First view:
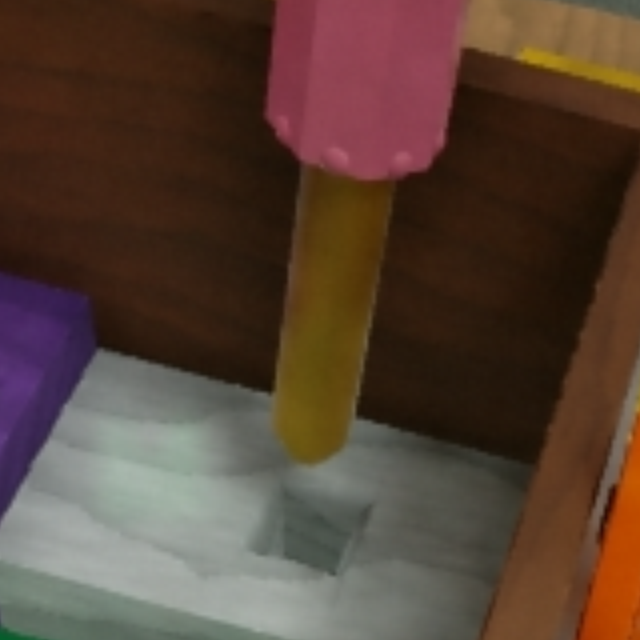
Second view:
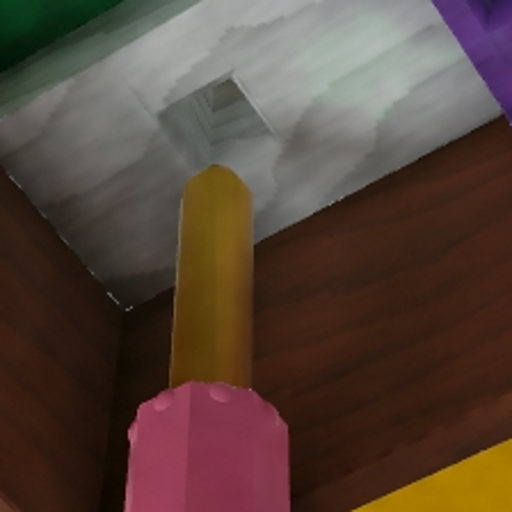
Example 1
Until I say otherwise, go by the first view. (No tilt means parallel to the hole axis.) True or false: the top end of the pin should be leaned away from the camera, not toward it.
False
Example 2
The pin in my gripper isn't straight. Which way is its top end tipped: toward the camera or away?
Away from the camera.
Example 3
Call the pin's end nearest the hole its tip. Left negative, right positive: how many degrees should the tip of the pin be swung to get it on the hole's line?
5.7°
